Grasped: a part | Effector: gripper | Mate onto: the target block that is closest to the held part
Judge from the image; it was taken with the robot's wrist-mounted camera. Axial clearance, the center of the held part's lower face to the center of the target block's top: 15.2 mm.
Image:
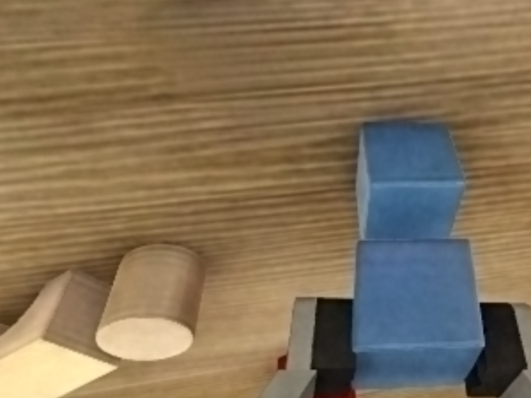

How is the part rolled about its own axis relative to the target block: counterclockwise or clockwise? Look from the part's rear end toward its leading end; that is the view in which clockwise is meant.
Counterclockwise
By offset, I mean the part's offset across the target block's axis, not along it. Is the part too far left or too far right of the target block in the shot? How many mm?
Left, 3.4 mm
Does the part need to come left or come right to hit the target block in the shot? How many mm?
Right, 3.4 mm
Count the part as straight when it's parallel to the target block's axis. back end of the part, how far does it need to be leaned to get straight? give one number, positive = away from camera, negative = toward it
-4°
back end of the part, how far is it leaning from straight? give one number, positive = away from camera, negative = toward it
+4°
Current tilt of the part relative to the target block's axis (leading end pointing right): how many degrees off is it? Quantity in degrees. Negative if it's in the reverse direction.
7
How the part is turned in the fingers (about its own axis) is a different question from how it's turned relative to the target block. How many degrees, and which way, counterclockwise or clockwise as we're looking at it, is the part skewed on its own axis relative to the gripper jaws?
6 degrees counterclockwise
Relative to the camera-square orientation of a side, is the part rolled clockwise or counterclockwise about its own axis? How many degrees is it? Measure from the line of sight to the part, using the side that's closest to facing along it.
Clockwise, 6 deg
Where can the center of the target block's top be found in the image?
(412, 218)
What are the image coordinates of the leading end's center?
(409, 264)
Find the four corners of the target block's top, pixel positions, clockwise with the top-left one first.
(370, 185), (468, 183), (448, 246), (361, 251)
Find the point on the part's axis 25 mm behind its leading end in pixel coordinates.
(415, 358)
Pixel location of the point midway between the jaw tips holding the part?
(410, 306)
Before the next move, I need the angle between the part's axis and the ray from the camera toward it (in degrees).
61 deg
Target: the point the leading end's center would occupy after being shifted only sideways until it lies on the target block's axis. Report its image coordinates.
(422, 261)
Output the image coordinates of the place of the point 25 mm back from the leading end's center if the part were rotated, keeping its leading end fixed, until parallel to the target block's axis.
(427, 353)
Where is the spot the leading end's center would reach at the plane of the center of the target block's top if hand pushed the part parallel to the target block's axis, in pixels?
(401, 220)
